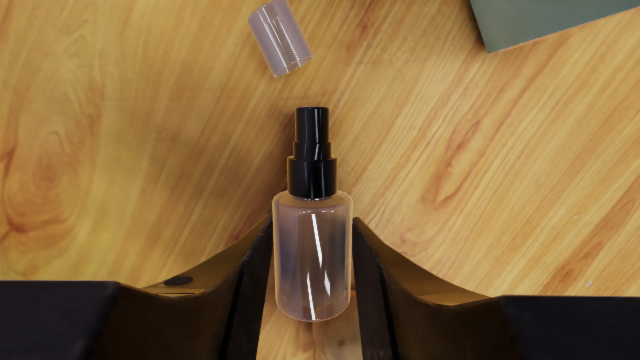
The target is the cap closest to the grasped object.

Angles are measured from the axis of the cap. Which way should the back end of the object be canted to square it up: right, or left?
It should be canted right.
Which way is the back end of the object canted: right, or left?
It's canted left.
